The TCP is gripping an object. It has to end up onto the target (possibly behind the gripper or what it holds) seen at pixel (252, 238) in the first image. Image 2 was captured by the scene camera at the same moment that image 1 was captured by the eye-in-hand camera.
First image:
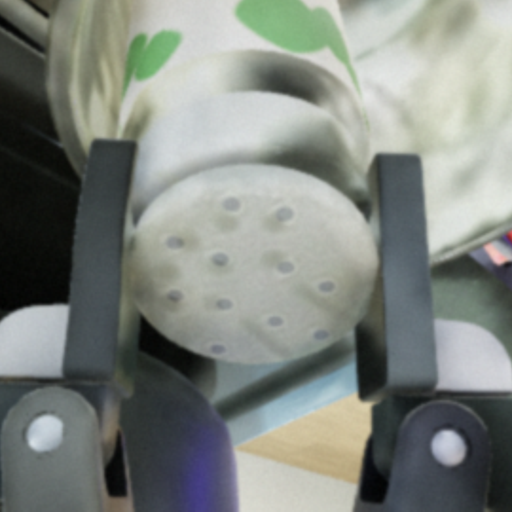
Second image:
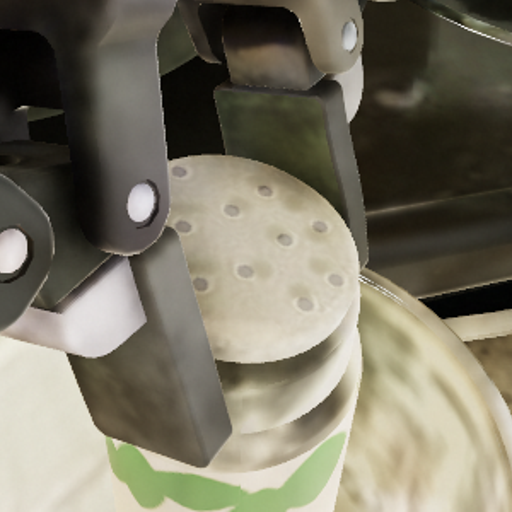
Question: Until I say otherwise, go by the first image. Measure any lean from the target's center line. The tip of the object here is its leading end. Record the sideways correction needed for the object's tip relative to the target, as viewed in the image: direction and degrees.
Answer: Left, 4°
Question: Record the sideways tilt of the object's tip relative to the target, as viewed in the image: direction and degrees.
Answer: Right, 4°
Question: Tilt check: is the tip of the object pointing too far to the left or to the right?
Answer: right
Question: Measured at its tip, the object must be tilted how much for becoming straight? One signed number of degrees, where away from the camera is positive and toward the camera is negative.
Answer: -12°
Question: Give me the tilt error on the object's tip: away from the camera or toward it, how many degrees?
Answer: Away from the camera, 12°
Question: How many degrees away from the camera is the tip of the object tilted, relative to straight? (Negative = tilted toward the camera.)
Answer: 12°
